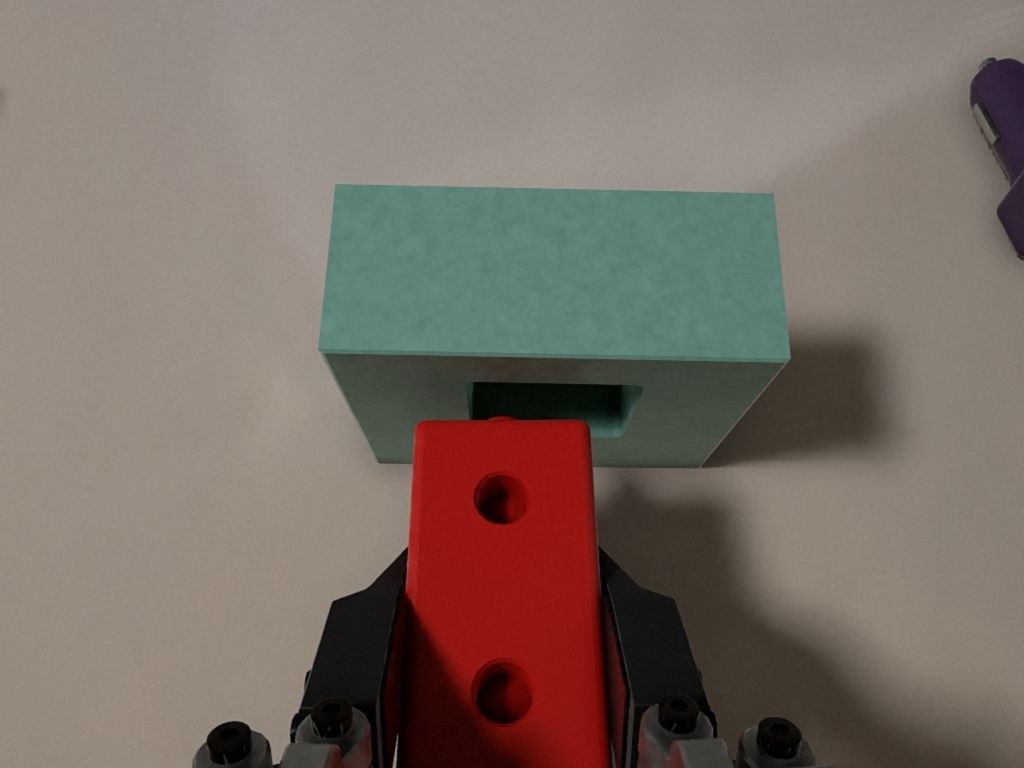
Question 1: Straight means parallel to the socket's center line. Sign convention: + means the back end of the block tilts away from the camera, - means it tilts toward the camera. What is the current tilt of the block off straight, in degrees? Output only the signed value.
-10.8
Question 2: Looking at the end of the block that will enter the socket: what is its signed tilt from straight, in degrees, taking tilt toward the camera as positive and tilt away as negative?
-10.8°
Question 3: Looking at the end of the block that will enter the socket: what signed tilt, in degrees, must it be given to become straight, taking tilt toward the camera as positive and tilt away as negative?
10.8°
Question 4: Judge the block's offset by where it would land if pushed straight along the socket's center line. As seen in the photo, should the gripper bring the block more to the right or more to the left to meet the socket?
It should bring it more to the right.
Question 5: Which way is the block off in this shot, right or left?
It's off to the left.
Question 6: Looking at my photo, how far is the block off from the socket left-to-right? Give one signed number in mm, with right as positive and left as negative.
-10.7 mm
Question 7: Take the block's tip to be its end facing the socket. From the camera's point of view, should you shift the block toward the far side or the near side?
The far side
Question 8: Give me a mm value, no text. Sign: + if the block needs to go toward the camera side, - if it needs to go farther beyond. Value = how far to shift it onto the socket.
-3.4
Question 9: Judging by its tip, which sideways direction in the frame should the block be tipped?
Right
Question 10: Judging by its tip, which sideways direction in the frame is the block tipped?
Left
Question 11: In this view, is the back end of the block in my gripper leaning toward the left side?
No
